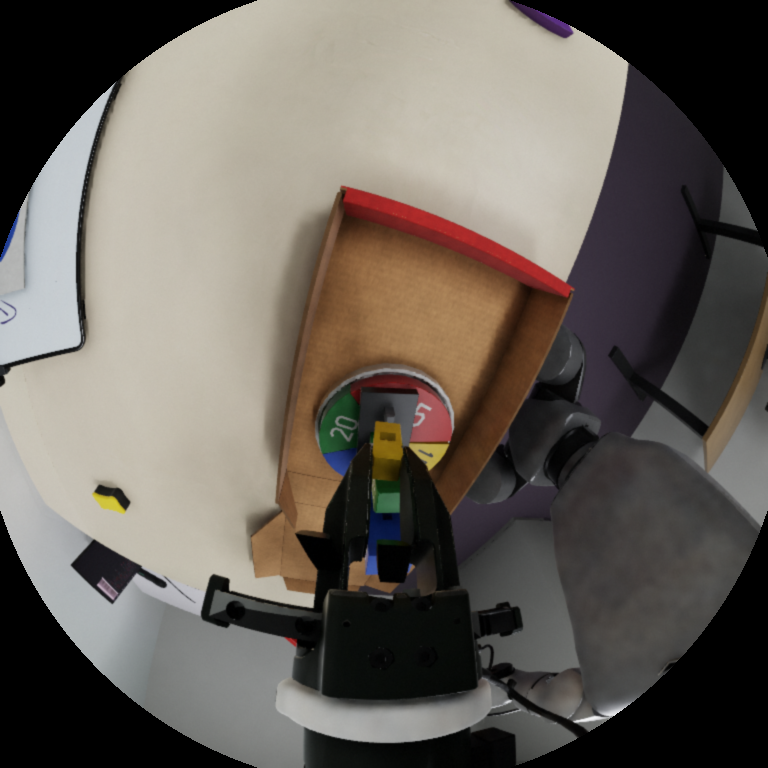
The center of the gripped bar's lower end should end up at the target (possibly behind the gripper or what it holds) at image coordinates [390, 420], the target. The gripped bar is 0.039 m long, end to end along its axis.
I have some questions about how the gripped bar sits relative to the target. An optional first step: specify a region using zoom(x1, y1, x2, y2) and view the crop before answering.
zoom(330, 380, 440, 490)
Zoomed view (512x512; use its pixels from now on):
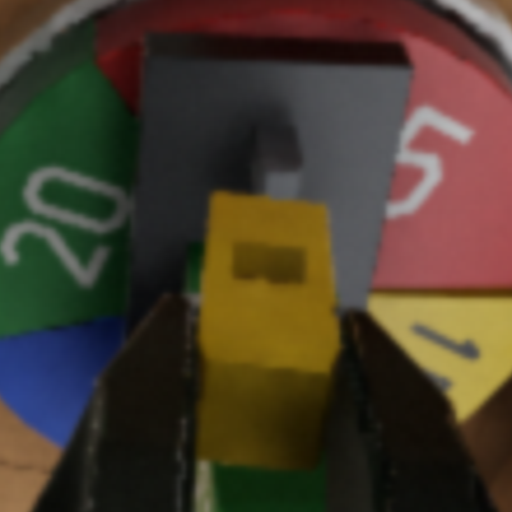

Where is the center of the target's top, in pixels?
(281, 187)

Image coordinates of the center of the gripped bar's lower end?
(262, 248)

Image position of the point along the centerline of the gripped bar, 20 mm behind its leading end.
(261, 325)

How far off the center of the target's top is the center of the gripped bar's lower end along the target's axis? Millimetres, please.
24.2 mm

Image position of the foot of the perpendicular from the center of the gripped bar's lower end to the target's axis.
(303, 293)

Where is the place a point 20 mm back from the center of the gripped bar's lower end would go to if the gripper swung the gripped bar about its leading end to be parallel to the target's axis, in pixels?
(281, 355)

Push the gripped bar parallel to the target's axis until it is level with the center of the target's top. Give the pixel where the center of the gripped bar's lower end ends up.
(243, 143)

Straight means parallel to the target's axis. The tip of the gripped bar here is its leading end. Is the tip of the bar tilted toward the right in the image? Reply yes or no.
yes

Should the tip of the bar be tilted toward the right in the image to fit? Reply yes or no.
no

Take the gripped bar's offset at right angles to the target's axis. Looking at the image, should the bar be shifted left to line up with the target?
No

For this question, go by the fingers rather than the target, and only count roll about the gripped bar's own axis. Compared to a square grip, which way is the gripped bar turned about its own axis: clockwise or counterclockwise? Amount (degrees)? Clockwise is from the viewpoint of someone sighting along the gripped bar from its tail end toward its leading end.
1° clockwise

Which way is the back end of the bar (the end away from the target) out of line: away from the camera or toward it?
Toward it

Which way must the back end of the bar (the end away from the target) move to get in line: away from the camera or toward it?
Away from the camera

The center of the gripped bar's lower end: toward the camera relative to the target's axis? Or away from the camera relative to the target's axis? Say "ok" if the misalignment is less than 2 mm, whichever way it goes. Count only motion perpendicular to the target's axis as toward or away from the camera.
Toward

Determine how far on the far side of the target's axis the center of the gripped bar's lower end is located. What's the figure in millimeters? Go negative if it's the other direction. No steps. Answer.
-8.6
